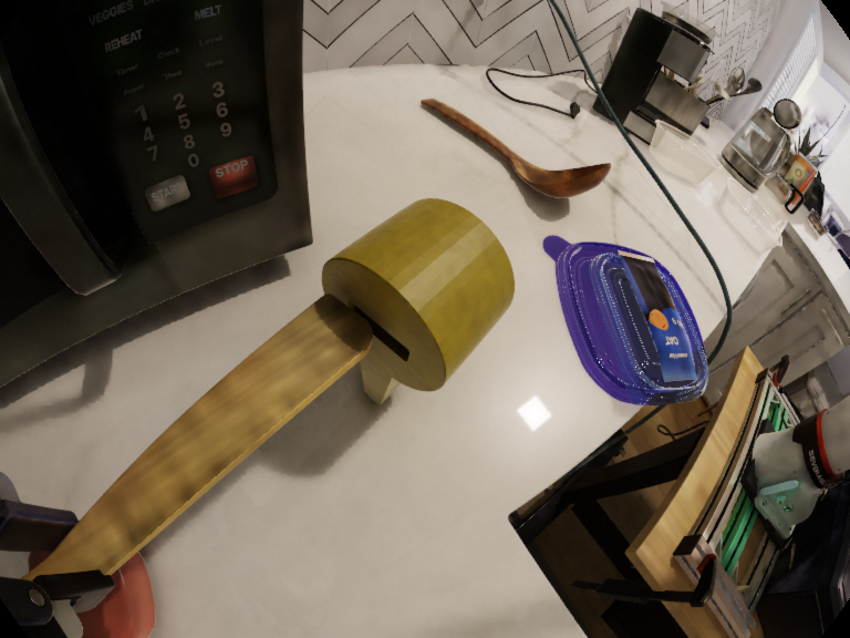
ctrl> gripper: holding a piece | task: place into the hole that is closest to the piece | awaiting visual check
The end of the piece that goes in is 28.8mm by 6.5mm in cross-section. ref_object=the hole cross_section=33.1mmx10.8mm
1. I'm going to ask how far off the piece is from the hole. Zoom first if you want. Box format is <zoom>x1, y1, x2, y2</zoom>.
<zoom>150, 230, 490, 570</zoom>
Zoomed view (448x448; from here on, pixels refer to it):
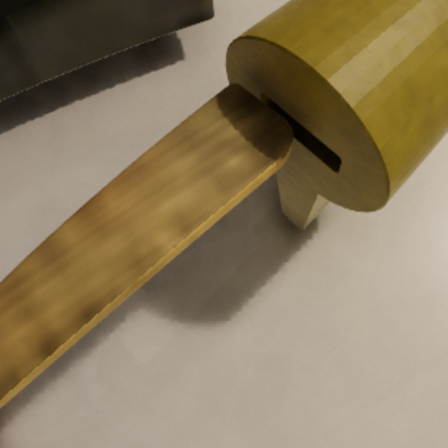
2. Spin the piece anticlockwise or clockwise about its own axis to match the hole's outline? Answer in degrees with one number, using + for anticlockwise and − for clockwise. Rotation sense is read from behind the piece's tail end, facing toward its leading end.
1
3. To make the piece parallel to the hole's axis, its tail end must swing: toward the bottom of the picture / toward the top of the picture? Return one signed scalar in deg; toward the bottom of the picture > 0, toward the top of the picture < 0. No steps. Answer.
3
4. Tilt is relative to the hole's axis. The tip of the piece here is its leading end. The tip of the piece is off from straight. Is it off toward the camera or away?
away
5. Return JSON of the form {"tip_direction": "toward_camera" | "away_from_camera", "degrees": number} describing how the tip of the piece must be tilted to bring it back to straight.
{"tip_direction": "toward_camera", "degrees": 2}
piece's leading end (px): [272, 111]
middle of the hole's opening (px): [298, 132]
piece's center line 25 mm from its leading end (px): [207, 163]
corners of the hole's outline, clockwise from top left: [260, 90], [342, 159], [338, 174], [260, 108]
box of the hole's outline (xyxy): [260, 90, 342, 174]
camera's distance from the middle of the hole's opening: 13.9 cm
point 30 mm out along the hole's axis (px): [226, 199]
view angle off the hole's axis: 68°
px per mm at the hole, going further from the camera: 1.3
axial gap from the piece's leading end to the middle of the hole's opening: 2.7 mm
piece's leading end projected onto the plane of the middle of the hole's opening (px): [278, 106]
